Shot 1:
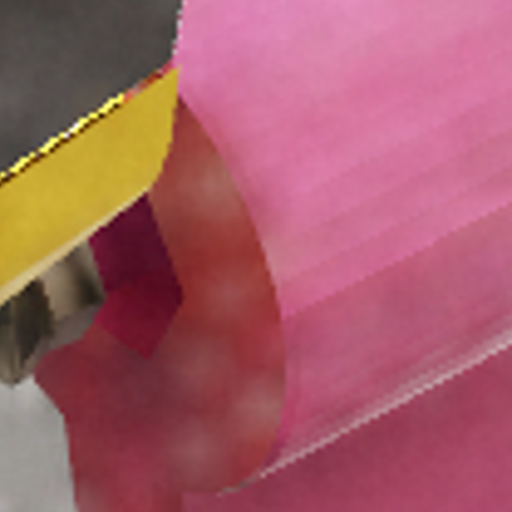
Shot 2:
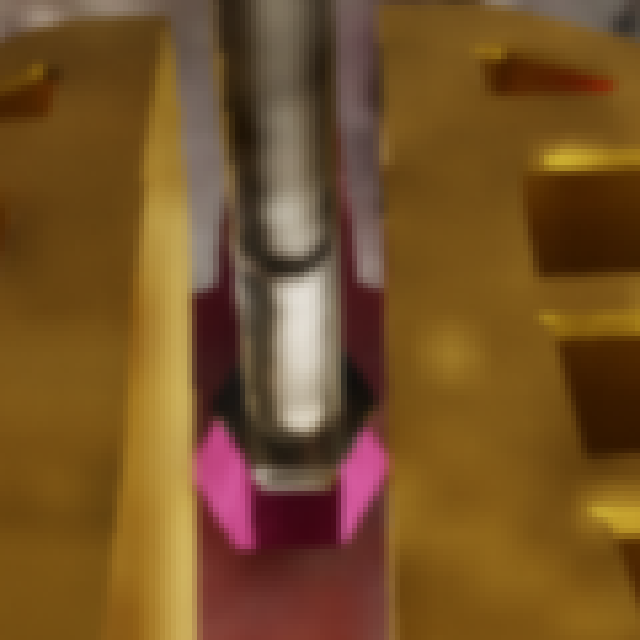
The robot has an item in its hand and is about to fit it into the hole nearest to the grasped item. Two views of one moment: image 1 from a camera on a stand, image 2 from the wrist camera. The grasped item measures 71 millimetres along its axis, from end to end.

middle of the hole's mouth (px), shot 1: (107, 247)
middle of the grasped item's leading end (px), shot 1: (59, 268)
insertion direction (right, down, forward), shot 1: [0.68, -0.39, 0.62]
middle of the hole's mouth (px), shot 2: (289, 466)
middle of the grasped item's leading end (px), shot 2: (296, 438)
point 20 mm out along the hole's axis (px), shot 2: (276, 256)
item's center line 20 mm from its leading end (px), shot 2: (285, 252)
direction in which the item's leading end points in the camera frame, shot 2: [0.08, 0.56, 0.83]
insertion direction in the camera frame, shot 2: [0.08, 0.63, 0.78]
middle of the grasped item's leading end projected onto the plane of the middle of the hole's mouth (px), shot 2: (297, 461)
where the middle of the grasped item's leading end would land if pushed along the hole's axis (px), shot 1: (101, 247)

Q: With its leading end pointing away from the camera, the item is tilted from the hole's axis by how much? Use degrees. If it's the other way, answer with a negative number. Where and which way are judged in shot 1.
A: 3

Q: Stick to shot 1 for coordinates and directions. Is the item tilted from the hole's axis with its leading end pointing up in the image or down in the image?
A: down

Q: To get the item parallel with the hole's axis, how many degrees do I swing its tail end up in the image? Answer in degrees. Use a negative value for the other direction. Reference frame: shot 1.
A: -4

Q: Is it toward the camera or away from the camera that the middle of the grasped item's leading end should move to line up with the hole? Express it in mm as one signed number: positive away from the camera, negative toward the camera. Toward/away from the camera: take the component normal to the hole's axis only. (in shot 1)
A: -0.5

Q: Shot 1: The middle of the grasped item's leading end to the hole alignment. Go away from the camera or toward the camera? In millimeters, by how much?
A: toward, 0.5 mm
